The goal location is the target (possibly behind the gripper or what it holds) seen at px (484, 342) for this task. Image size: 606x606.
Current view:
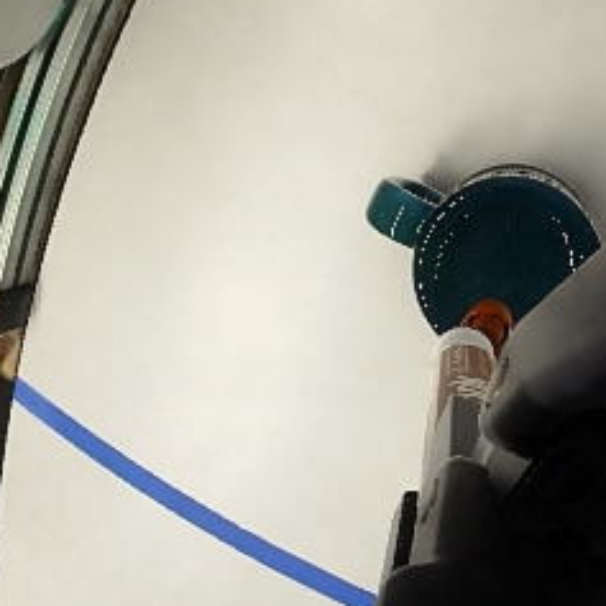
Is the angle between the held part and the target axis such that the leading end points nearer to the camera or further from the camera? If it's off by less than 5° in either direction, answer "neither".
neither
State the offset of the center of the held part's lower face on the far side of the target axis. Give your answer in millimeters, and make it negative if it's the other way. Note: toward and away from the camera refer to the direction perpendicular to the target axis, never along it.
3.1
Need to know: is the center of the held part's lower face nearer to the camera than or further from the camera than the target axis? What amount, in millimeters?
further, 3.1 mm
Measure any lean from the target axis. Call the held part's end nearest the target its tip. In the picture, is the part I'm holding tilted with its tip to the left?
Yes
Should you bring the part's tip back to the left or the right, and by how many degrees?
The right, 6°
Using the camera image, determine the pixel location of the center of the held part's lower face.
(463, 356)
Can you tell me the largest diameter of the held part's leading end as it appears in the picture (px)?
61 px
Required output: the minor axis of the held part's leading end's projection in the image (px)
58 px
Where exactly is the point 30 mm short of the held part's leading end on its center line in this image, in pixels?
(464, 390)
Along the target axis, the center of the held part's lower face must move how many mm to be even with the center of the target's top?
Hard to tell at this size: roughly 0 to 21 mm. A closer look would help.
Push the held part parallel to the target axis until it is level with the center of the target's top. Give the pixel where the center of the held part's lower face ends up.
(466, 347)
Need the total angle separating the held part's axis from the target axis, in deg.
6°
